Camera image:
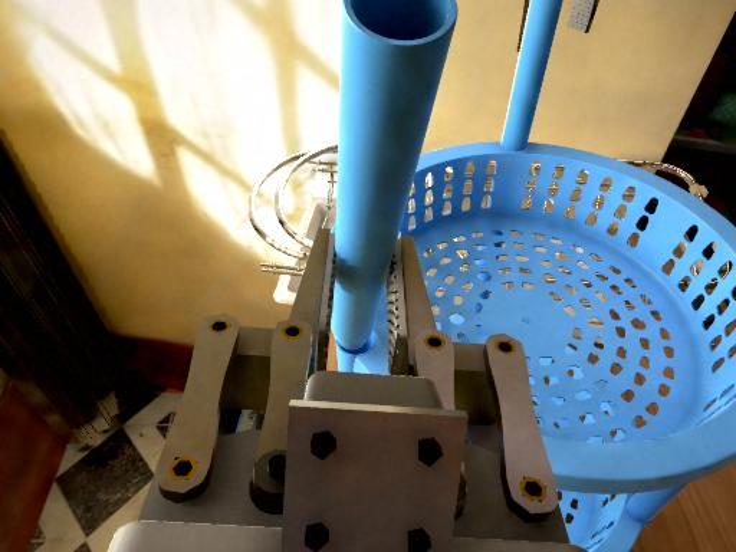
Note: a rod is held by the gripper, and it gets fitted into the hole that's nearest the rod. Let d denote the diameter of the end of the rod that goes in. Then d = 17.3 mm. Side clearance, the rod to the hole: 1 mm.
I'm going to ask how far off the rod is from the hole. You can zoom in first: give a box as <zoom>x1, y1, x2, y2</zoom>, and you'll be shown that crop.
<zoom>270, 230, 420, 380</zoom>
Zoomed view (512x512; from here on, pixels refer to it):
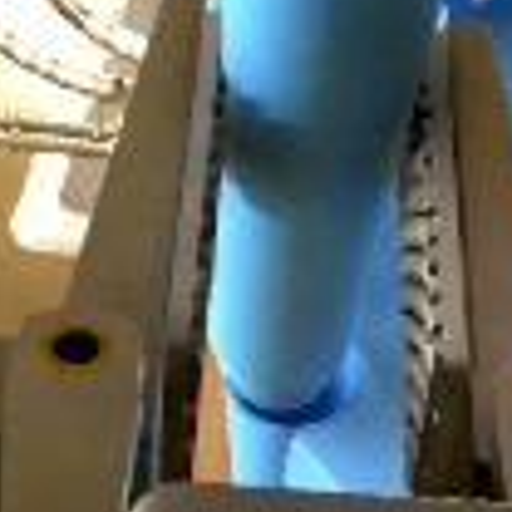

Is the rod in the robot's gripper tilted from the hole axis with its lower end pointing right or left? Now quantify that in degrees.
left, 3 degrees

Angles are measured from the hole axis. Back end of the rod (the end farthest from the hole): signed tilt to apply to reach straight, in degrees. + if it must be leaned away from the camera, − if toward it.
21°

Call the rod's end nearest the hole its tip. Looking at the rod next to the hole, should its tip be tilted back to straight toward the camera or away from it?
Its tip should be tilted back toward the camera.

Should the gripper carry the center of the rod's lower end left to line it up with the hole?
no

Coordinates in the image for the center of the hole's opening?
(293, 377)

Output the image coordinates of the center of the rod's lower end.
(279, 360)

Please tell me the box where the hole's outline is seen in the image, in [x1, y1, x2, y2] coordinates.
[235, 331, 352, 425]

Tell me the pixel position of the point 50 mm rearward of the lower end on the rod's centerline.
(294, 257)

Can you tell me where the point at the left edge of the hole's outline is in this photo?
(235, 379)

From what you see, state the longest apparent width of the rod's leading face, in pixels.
105 px

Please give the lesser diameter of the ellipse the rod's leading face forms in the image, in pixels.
100 px

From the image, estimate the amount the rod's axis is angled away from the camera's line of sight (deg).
17 degrees

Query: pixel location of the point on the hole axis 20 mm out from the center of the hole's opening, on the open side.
(292, 300)

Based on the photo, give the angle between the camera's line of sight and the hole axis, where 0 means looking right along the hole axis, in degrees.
37 degrees

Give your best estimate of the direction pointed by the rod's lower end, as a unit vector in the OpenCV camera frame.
[-0.07, 0.39, 0.92]

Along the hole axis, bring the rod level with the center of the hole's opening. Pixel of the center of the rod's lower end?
(280, 379)

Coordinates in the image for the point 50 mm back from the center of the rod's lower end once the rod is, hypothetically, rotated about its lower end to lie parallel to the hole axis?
(273, 146)

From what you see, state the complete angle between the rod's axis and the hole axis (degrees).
22 degrees
